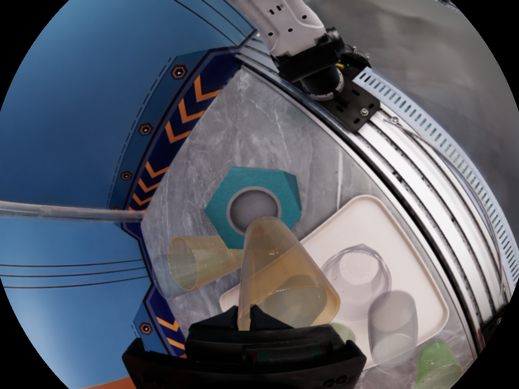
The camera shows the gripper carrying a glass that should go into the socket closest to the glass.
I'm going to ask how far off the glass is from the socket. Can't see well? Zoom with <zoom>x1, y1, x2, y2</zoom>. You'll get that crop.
<zoom>190, 150, 380, 340</zoom>
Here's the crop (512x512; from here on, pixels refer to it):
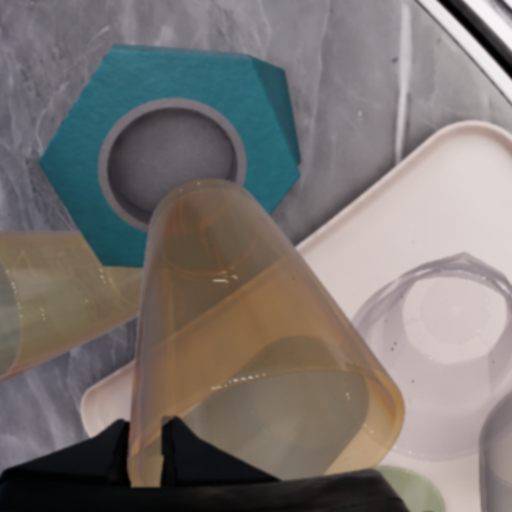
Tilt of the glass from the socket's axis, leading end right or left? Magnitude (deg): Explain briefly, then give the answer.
Leading end at [206, 229]
50 mm back along its center line: [223, 287]
If it were straight, that would be at [221, 285]
The difference has a component of 1.4 px right
At about 2.34 px/mm, that's 1.4 / 2.34 = 0.6 mm
Its tail end leans asin(0.6 / 50) = 1° that way, so its leading end points left
=> 1 deg left
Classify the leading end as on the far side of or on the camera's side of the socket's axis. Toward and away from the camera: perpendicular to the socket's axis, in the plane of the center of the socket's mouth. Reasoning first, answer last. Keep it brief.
Leading end at [206, 229], socket at [172, 170]
Gap along the axis ≈ 10.8 mm
Pushed straight in, it lands at [203, 220]
Its miss has a component of 55.1 px away from the camera
Scale that way ≈ 1.73 px/mm
Offset = 55.1 / 1.73 = 31.8 mm
=> far side
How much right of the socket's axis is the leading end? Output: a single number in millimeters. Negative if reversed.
+9.9
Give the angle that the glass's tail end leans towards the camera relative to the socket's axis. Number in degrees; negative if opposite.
-2
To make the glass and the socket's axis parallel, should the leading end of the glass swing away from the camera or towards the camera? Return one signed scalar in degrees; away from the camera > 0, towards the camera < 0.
+2
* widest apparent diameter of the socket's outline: 131 px
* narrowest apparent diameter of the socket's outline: 120 px
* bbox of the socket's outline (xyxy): [107, 107, 237, 228]
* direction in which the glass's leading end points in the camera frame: [-0.11, -0.30, 0.95]
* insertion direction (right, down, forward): [-0.09, -0.28, 0.95]
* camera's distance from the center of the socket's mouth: 25.7 cm
